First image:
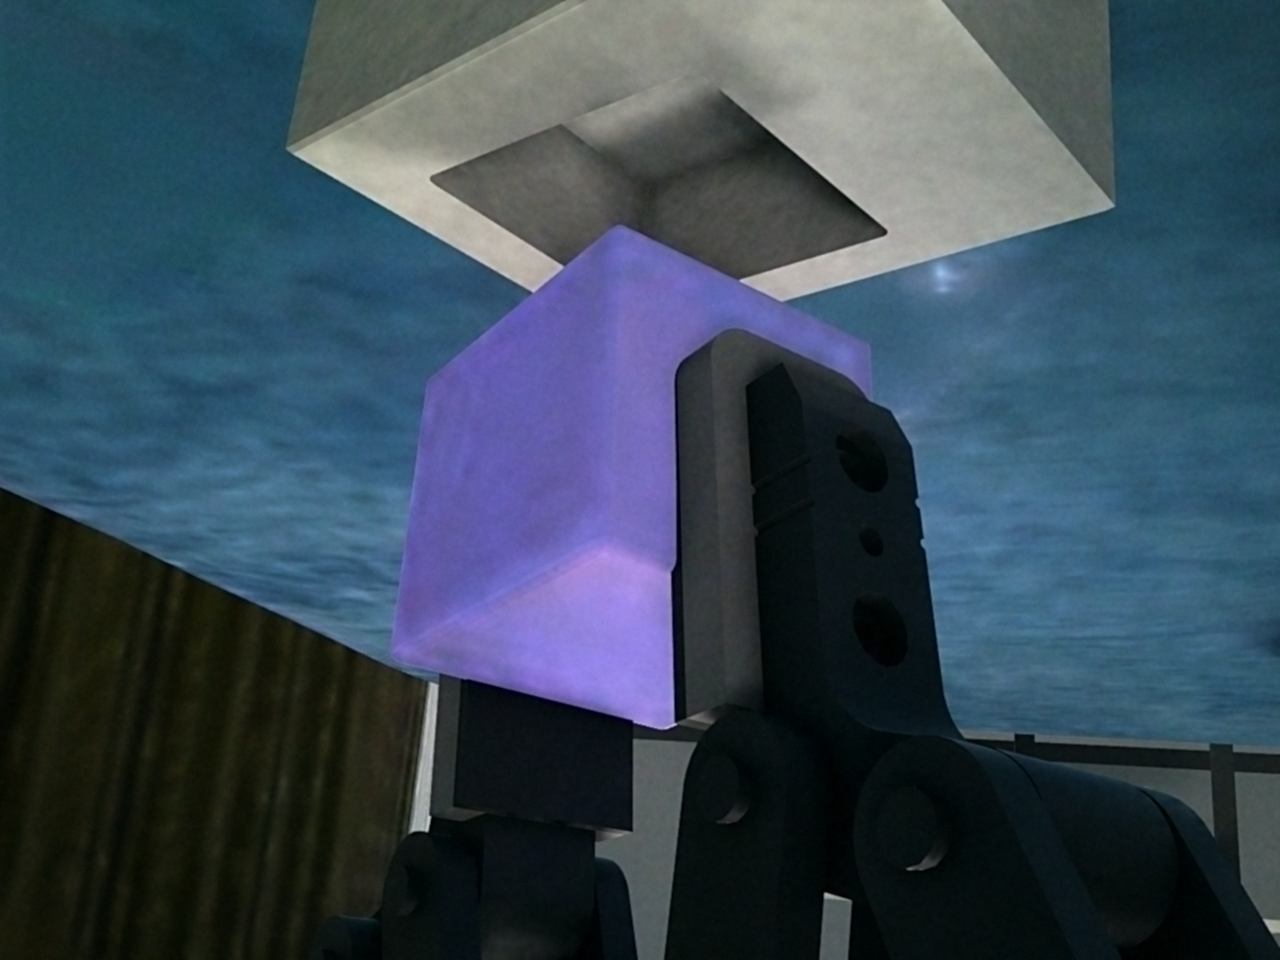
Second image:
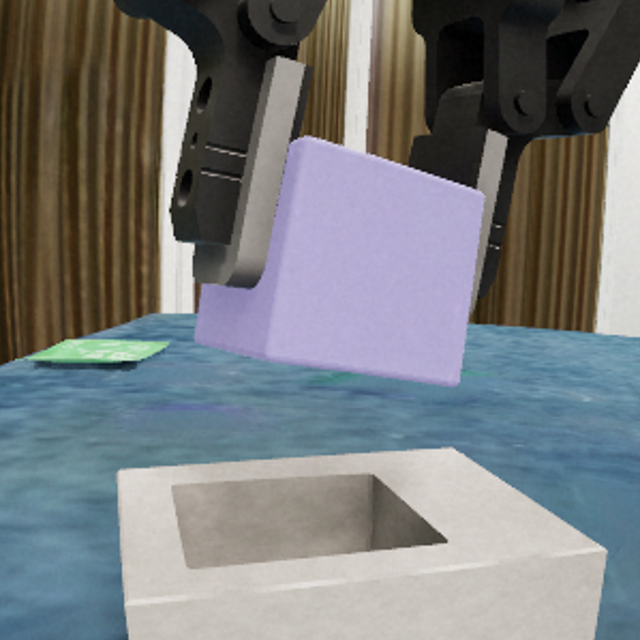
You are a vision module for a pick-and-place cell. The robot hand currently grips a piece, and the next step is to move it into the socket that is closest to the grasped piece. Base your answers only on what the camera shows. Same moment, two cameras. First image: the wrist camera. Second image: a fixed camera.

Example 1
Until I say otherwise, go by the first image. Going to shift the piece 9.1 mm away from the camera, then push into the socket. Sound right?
No. Tilt the piece's back end 4° left and 10° away from the camera, pivoting on its leading end. Turn it 14° clockwise, as seen from its back end. Then make that move, and guide it straight in.
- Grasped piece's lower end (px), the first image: x=641, y=361
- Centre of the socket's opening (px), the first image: x=657, y=207
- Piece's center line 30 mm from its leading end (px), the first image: x=638, y=603
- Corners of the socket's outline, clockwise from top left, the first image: x=422, y=181, x=690, y=60, x=891, y=234, x=635, y=311
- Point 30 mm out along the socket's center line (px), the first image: x=636, y=425
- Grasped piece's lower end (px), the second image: x=318, y=363
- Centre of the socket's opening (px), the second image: x=294, y=511
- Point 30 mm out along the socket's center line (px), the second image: x=295, y=345
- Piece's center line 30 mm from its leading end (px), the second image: x=346, y=202
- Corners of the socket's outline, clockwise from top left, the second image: x=166, y=485, x=372, y=470, x=451, y=543, x=187, y=569
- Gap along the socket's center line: 25.7 mm
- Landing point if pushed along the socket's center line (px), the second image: x=317, y=497
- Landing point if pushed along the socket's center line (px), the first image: x=660, y=168

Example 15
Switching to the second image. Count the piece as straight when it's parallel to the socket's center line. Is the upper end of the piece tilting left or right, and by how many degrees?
Right, 8 degrees
